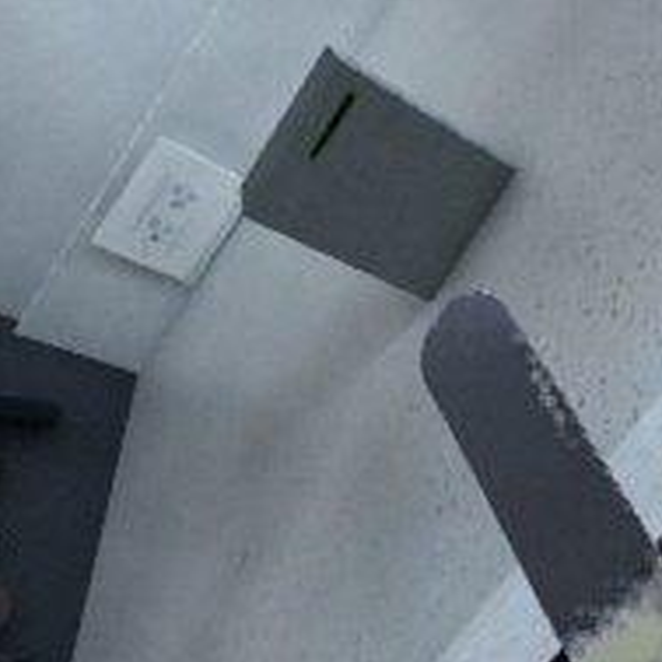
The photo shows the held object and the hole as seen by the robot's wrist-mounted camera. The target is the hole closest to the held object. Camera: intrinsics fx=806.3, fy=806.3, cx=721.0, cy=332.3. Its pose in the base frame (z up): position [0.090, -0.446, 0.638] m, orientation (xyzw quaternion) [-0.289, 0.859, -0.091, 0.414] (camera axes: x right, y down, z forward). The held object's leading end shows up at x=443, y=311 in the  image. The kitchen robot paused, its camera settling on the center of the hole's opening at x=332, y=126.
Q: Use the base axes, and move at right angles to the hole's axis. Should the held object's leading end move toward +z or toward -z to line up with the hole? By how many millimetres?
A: +z, 5 mm

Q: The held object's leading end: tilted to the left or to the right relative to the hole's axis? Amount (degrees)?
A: left, 8.2°

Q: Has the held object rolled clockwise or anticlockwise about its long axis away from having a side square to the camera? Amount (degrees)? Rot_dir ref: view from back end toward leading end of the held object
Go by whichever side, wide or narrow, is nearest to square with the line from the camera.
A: anticlockwise, 33.7°

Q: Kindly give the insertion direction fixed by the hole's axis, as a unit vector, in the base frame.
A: [1.00, 0.00, 0.00]
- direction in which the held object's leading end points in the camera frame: [-0.56, -0.73, 0.40]

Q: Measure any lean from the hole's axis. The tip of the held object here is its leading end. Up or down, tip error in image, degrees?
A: Up 26.3°

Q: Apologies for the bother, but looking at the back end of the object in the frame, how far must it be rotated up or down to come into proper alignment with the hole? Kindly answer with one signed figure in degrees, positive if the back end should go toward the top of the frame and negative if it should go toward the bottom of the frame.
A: +26.3°

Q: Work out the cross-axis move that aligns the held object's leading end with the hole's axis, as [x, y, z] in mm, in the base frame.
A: [0.0, -1.0, 5.0]
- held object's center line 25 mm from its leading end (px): x=491, y=391
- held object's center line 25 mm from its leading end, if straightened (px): x=470, y=358

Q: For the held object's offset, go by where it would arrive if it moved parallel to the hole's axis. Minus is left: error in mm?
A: 3 mm

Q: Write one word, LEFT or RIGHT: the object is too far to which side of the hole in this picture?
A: RIGHT

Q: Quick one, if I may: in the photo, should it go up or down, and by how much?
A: Up, 4 mm

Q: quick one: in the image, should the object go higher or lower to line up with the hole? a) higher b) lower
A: a
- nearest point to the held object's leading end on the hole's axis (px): x=427, y=298
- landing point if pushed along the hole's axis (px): x=343, y=135

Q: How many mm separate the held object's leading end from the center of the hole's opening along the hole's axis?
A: Unclear from nearly end-on: probably 163 to 201 mm. A side view would settle it.
